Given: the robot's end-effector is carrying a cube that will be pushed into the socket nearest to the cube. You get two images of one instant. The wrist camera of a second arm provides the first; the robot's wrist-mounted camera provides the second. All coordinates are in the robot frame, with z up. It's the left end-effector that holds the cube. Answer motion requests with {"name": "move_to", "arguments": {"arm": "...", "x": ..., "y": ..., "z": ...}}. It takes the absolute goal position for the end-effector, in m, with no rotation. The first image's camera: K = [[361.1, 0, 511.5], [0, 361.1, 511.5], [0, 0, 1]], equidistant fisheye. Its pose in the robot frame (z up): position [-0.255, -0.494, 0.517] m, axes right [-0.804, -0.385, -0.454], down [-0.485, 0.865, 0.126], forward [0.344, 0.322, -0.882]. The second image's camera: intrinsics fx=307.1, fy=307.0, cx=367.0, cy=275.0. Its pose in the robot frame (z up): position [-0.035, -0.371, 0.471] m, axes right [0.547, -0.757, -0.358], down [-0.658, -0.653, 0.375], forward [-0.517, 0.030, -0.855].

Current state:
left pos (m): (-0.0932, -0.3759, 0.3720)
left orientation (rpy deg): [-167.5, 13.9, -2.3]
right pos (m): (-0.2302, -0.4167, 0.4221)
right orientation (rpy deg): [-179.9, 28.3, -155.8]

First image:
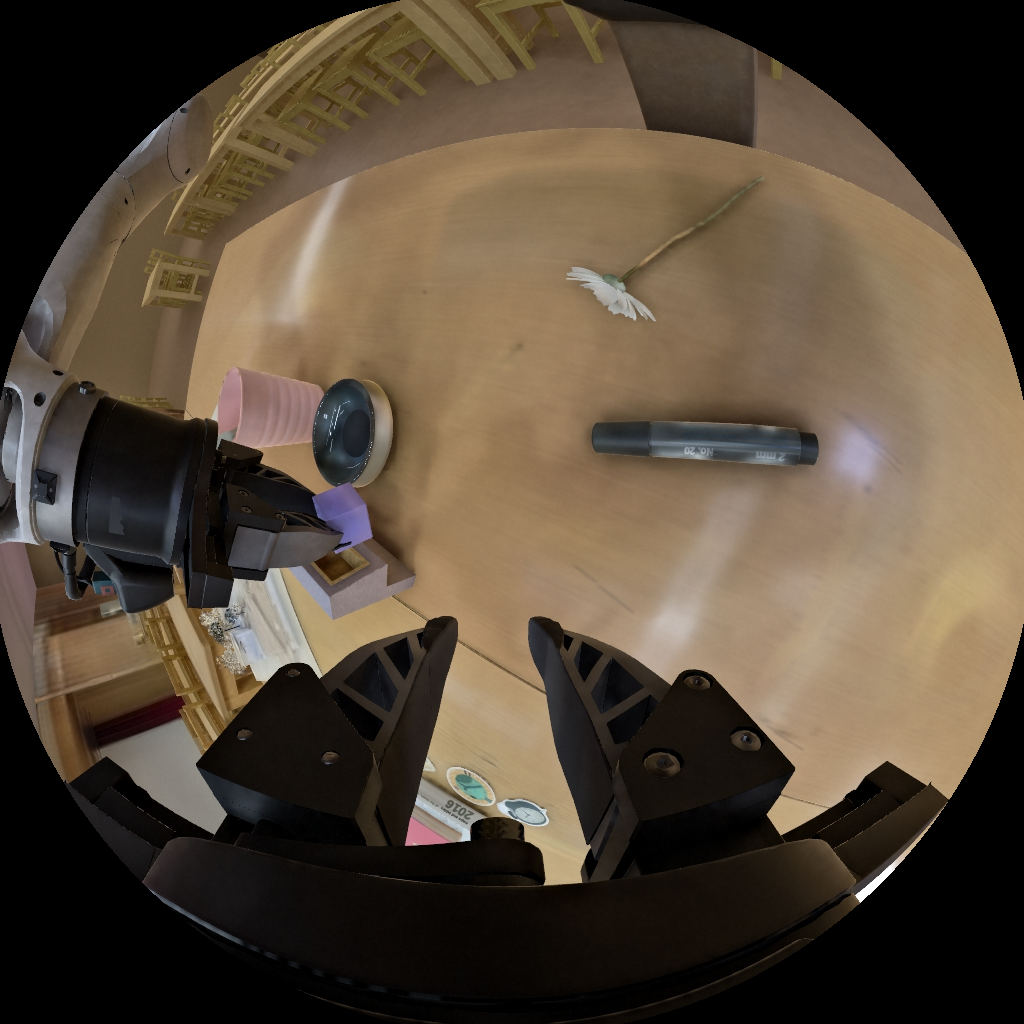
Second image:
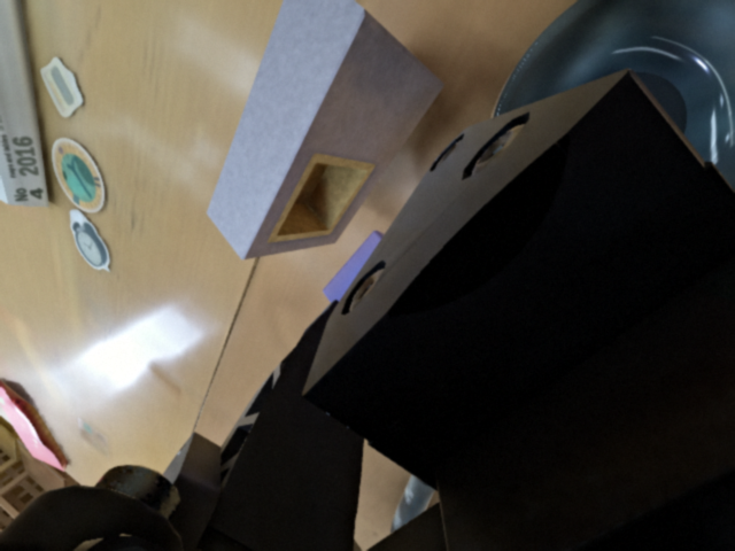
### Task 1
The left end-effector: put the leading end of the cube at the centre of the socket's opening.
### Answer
{"name": "move_to", "arguments": {"arm": "left", "x": -0.0859, "y": -0.3478, "z": 0.3700}}
